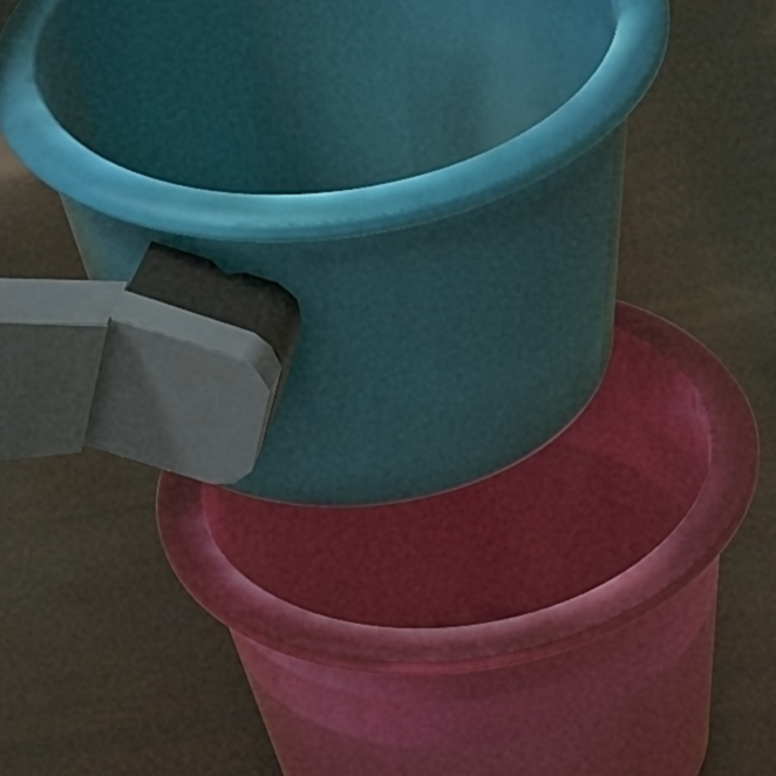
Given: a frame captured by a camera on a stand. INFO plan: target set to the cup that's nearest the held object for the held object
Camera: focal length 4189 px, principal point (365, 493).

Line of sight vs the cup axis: 52°

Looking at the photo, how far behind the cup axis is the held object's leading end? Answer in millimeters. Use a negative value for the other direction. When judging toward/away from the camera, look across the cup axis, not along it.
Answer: 7

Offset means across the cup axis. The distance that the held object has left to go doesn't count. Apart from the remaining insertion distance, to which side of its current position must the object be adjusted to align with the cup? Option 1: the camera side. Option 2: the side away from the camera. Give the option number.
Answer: 1
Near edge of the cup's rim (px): (481, 622)

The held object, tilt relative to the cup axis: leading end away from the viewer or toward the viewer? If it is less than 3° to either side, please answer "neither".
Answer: neither
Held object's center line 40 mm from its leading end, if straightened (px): (324, 73)
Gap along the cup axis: 10 mm
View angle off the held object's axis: 54°
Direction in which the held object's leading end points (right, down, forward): [0.11, 0.78, 0.61]
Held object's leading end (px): (370, 360)

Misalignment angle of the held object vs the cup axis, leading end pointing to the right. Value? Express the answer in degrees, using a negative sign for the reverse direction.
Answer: -1
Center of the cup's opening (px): (454, 456)
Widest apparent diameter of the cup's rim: 513 px
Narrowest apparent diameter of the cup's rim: 315 px
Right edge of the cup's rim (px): (709, 417)
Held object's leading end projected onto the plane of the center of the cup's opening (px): (382, 430)
